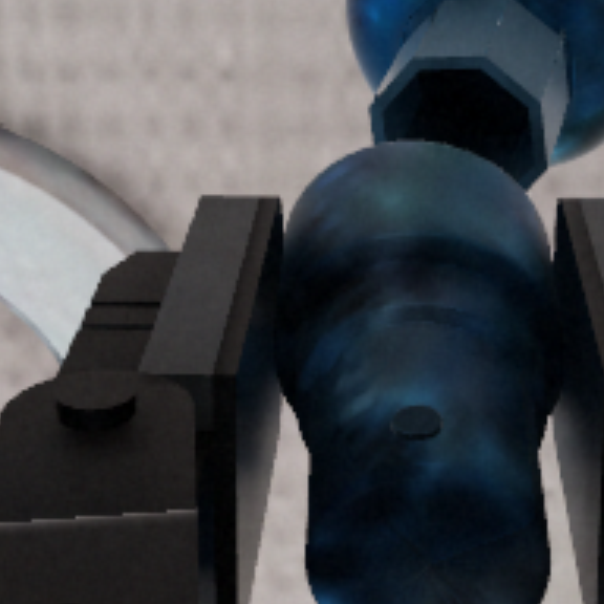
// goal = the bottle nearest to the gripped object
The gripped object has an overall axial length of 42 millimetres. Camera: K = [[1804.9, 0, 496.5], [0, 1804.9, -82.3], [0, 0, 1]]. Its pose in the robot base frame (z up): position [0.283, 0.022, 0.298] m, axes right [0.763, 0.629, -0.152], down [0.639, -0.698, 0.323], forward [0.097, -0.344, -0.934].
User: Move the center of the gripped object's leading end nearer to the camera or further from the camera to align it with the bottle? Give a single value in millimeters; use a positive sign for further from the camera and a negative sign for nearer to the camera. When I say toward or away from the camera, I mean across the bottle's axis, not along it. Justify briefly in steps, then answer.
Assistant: Leading end at (417, 253), bottle at (457, 139)
Gap along the axis ≈ 19.1 mm
Pushed straight on, it lands at (453, 160)
Its miss has a component of 20.6 px further from the camera
Scale that way ≈ 8.8 px/mm
Offset = 20.6 / 8.8 = 2.3 mm
Final answer: -2.3

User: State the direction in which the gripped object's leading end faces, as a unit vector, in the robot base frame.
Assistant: [-0.16, -0.10, -0.98]

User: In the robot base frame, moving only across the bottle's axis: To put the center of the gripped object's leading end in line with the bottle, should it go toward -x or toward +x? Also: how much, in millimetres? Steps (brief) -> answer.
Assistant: Move to the right ≈ -0.4 mm, along [0.94, 0.34, 0.00]
Move further from the camera ≈ -2.3 mm, along [0.34, -0.94, 0.00]
x: -0.4 × 0.94 + -2.3 × 0.34 = -1.2 mm
Final answer: -x, 1.2 mm

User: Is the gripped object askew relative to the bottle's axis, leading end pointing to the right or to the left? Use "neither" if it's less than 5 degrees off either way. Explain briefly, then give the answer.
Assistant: Leading end at (417, 253)
30 mm back along its center line: (414, 461)
If it were straight, that would be at (340, 450)
The difference has a component of 72.8 px to the right
At about 13.2 px/mm, that's 72.8 / 13.2 = 5.5 mm
Its rear end leans asin(5.5 / 30) = 11° that way, so its leading end points to the left
Final answer: left

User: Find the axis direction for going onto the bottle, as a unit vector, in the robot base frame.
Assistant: [0.00, 0.00, -1.00]

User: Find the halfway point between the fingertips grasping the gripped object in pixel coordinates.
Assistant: (419, 333)
